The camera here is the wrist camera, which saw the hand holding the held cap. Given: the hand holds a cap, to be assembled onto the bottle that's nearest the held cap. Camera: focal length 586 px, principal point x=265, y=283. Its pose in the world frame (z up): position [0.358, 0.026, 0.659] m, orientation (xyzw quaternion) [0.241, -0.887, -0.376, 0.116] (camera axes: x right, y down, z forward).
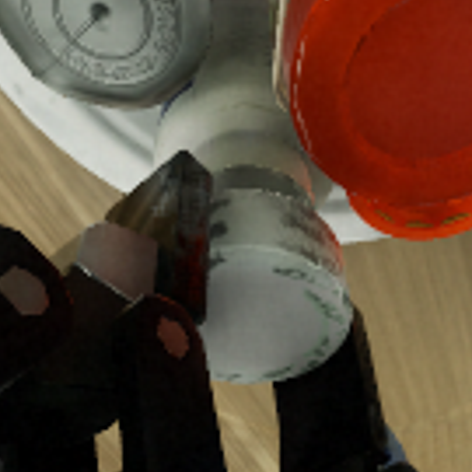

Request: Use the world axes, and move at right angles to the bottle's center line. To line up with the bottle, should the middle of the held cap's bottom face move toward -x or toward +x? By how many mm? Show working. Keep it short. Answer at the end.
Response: Move to the right ≈ 0.0 mm, along [-0.87, -0.50, 0.00]
Move further from the camera ≈ 2.8 mm, along [-0.50, 0.87, 0.00]
x: 0.0 × -0.87 + 2.8 × -0.5 = -1.4 mm
Answer: 1.4 mm -x
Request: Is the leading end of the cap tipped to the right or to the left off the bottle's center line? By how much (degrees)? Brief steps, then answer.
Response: Leading end at x=246, y=259
10 mm back along its center line: x=246, y=296
If it were straight, that would be at x=247, y=296
The difference has a component of 0.7 px to the left
At about 5.24 px/mm, that's 0.7 / 5.24 = 0.1 mm
Its rear end leans asin(0.1 / 10) = 1° that way, so its leading end points to the right
Answer: 1° right
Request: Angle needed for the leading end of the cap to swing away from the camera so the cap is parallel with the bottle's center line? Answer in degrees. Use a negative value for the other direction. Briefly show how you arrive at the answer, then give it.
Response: Leading end at x=246, y=259
10 mm back along its center line: x=246, y=296
If it were straight, that would be at x=247, y=296
The difference has a component of 0.7 px further from the camera
At about 3.53 px/mm, that's 0.7 / 3.53 = 0.2 mm
Its rear end leans asin(0.2 / 10) = 1° that way, so its leading end points nearer to the camera
Answer: 1
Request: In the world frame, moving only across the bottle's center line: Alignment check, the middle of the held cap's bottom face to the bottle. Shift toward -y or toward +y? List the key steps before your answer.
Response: Move to the right ≈ 0.0 mm, along [-0.87, -0.50, 0.00]
Move further from the camera ≈ 2.8 mm, along [-0.50, 0.87, 0.00]
y: 0.0 × -0.5 + 2.8 × 0.87 = 2.4 mm
Answer: +y
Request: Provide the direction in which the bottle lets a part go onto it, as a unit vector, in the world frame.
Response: [0.00, 0.00, -1.00]
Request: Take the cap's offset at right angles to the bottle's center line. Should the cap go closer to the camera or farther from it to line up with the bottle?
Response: Farther
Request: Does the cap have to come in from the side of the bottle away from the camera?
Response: No
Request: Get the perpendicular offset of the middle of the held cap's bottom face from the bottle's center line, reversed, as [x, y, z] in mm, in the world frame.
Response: [-1.4, 2.4, 0.0]
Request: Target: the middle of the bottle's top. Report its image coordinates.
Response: x=246, y=223
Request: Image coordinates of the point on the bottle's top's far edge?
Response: x=246, y=273
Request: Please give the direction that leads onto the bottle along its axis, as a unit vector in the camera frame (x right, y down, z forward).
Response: [-0.02, -0.72, 0.69]
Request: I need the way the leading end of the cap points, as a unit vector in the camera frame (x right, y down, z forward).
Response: [-0.01, -0.74, 0.68]
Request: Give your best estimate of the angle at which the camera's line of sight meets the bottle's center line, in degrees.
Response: 40
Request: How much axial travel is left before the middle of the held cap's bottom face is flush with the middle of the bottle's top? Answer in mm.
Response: 14.4 mm
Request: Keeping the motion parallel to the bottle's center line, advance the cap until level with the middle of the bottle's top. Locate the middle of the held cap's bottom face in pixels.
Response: x=246, y=214
